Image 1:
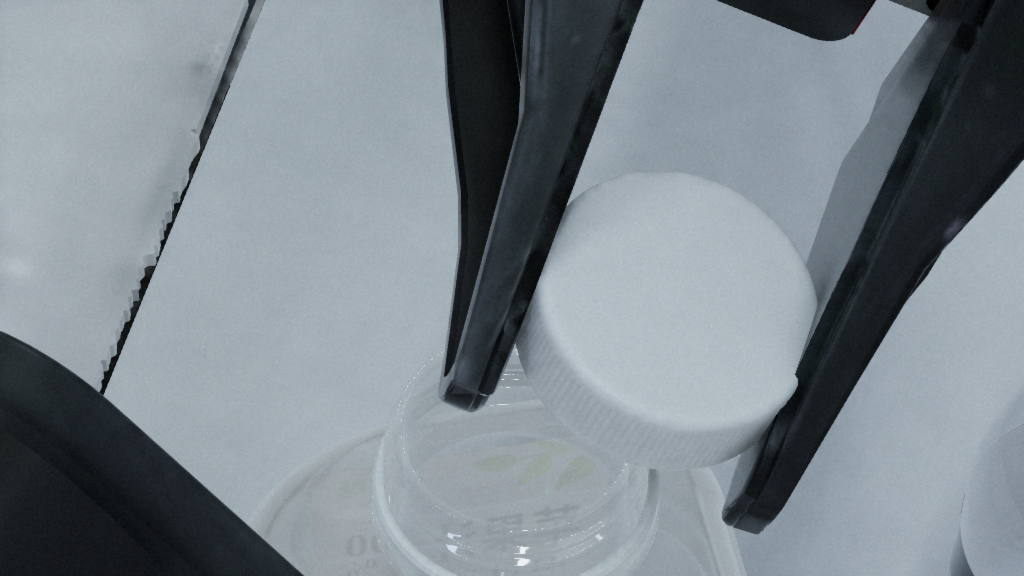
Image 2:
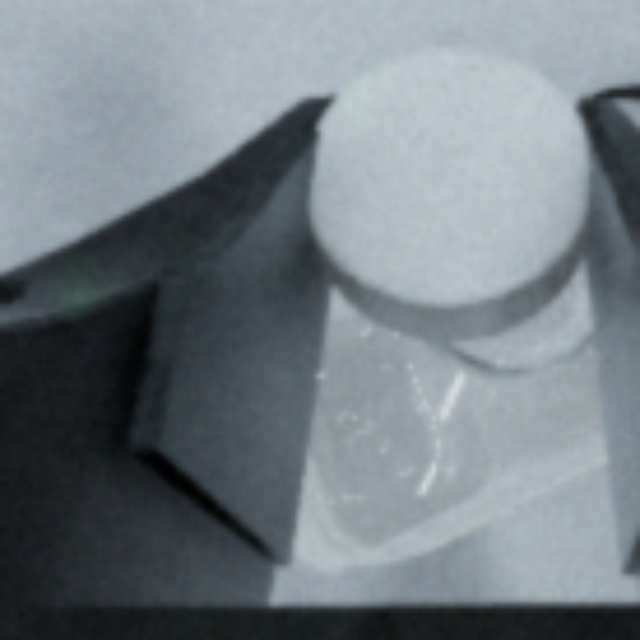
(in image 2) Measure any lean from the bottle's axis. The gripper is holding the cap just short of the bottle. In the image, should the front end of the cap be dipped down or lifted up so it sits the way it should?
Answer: up

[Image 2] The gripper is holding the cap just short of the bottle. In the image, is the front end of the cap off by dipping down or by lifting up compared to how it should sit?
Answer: down

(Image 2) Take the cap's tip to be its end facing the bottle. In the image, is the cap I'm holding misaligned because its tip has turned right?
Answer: Yes

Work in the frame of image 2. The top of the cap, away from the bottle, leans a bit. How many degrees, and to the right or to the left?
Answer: 15° to the left

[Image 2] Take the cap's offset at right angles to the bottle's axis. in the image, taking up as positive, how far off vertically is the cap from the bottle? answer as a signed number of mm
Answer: -4 mm

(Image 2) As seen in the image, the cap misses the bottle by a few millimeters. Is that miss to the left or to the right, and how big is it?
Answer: To the left, 17 mm
